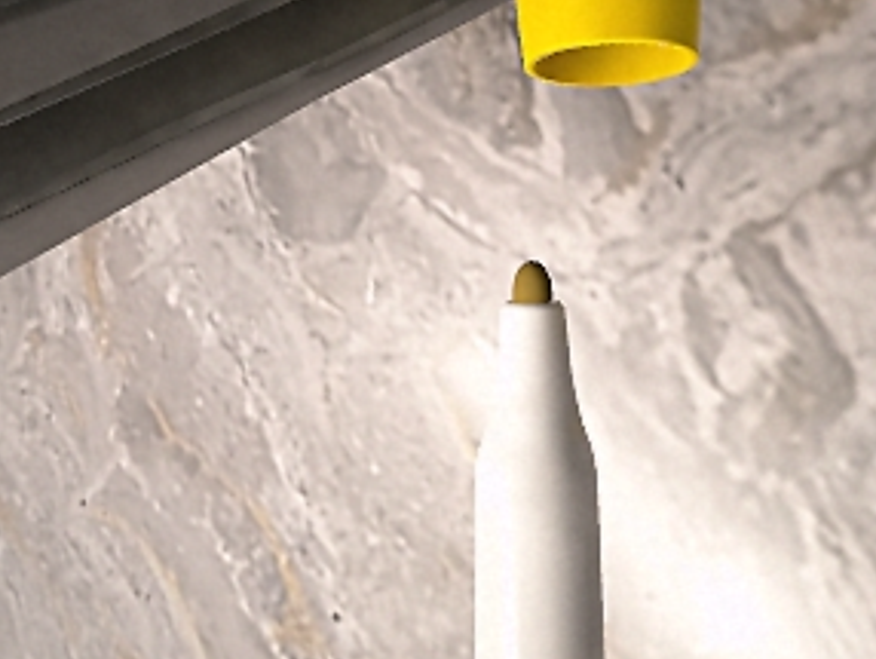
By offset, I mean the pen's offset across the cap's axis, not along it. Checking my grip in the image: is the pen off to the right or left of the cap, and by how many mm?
Left, 5.5 mm

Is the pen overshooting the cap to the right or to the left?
left

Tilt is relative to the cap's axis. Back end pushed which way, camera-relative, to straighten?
Toward the camera.

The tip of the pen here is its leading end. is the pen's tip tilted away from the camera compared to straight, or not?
no

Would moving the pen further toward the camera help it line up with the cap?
Yes

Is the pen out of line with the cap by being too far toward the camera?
No

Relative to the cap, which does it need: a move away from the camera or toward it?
toward
